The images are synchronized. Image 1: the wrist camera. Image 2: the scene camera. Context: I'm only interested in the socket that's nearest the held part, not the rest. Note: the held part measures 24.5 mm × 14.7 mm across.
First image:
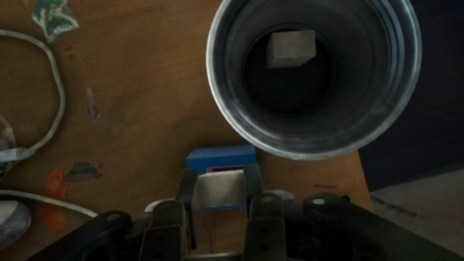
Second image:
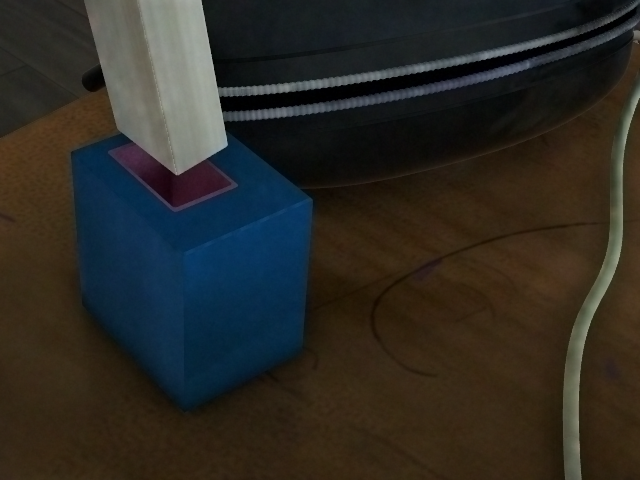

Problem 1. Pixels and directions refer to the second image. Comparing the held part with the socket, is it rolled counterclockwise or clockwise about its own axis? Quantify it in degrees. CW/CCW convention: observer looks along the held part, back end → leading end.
Counterclockwise, 1 degree
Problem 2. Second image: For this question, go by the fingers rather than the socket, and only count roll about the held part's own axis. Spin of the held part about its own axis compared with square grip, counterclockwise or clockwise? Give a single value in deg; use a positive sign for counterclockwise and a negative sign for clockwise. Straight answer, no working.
1
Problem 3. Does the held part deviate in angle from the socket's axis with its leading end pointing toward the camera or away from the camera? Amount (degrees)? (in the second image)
Away, 4 degrees
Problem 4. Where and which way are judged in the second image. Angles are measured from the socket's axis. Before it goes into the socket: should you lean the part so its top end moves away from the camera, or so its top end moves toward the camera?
away
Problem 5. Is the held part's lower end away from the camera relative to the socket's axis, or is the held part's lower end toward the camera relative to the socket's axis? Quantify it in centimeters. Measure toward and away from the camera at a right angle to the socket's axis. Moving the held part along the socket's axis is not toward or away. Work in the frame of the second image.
Away, 0.01 cm
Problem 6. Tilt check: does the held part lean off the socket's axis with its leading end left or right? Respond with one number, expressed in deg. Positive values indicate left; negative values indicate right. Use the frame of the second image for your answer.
-9
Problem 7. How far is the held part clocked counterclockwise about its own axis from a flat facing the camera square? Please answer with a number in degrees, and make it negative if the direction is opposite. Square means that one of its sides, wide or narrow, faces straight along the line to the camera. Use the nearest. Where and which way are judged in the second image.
28
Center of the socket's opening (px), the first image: (228, 179)
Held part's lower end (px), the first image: (227, 182)
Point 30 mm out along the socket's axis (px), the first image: (226, 190)
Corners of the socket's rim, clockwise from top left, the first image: (208, 168), (246, 166), (248, 189), (210, 192)
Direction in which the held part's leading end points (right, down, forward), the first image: [0.03, 0.08, 1.00]
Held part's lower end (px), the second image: (172, 138)
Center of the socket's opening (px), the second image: (172, 168)
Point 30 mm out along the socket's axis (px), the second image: (170, 57)
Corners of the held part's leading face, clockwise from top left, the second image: (116, 129), (167, 101), (229, 146), (177, 177)
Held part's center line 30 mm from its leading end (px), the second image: (147, 29)
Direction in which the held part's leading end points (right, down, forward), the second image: [0.09, 0.72, 0.69]
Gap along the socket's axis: 0.86 cm
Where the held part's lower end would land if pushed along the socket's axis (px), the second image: (172, 168)
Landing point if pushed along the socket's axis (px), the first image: (228, 179)
